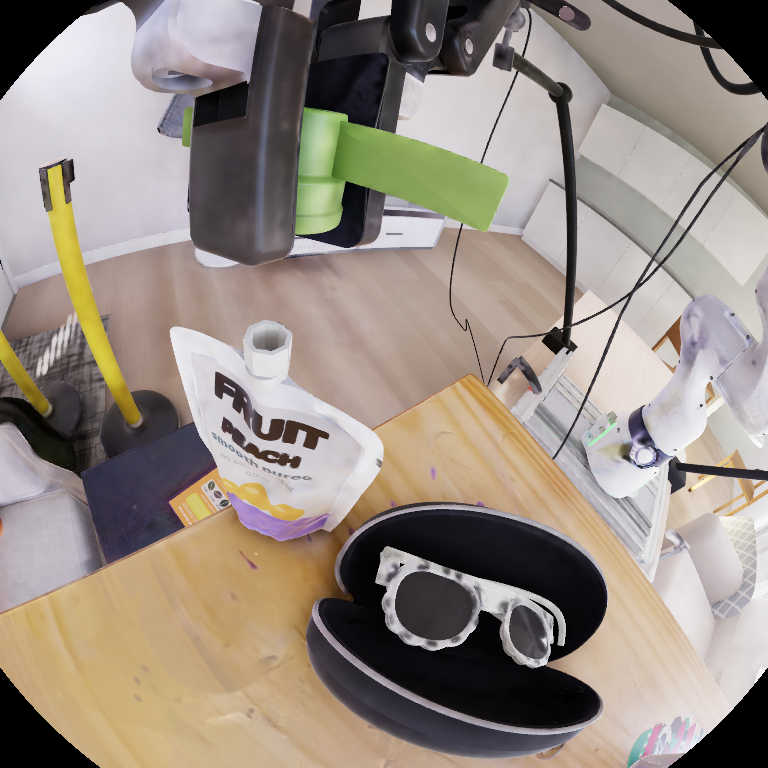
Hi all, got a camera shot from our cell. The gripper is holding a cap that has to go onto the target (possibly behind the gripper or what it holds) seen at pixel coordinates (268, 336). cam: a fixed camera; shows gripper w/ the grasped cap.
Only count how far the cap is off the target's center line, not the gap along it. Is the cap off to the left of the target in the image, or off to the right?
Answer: It's off to the right.

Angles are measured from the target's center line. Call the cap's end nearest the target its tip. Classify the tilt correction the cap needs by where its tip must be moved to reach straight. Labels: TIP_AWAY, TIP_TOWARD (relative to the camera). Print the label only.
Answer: TIP_AWAY

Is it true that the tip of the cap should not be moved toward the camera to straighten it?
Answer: Yes

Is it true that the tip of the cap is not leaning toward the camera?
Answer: No

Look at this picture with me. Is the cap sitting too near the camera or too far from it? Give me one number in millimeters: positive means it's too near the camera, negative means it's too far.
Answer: +2.6 mm
